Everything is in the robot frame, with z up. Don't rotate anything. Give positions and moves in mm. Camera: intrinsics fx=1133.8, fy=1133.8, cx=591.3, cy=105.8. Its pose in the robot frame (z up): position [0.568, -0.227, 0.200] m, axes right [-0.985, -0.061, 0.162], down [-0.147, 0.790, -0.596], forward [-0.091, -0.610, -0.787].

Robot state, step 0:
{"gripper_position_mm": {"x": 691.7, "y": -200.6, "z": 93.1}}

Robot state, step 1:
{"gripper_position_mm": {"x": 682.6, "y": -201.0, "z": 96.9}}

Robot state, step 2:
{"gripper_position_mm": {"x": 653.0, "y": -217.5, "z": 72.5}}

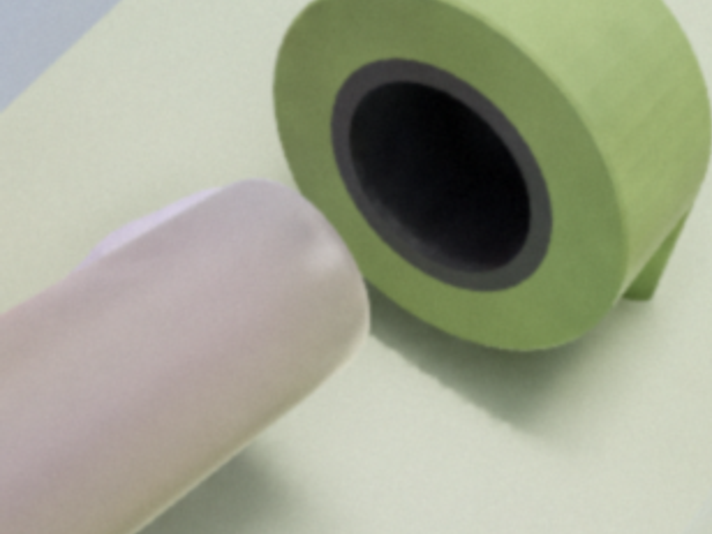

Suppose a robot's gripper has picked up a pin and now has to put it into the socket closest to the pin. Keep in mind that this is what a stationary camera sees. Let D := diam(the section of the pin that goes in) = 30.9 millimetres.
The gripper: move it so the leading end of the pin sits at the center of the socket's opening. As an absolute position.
{"x": 636.6, "y": -239.3, "z": 66.0}
